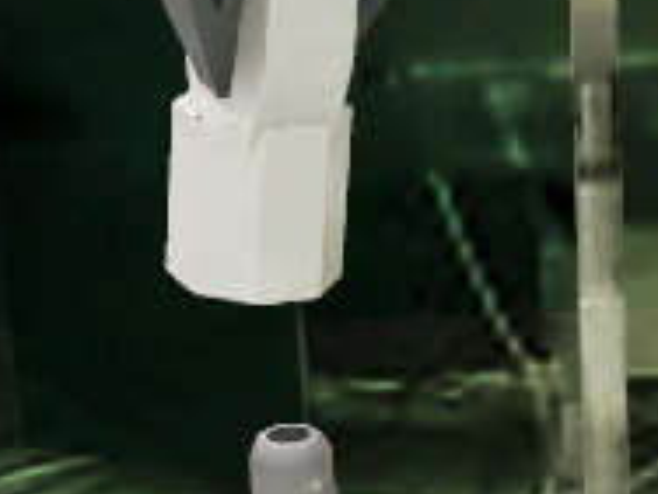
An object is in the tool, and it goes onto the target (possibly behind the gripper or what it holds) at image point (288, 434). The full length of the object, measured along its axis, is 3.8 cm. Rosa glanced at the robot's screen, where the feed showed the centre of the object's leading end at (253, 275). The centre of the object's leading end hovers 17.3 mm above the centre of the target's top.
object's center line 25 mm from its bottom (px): (266, 32)
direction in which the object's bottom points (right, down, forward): [-0.01, 0.94, 0.34]
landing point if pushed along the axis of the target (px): (266, 435)
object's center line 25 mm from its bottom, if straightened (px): (232, 32)
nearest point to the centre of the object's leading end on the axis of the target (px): (275, 274)
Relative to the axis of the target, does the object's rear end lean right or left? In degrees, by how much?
right, 7°
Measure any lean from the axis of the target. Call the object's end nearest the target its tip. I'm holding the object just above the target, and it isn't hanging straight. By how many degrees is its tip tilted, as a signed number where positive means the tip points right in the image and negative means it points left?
-7°
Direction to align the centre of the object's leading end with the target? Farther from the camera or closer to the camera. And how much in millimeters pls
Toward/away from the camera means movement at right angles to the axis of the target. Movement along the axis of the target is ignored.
0 mm
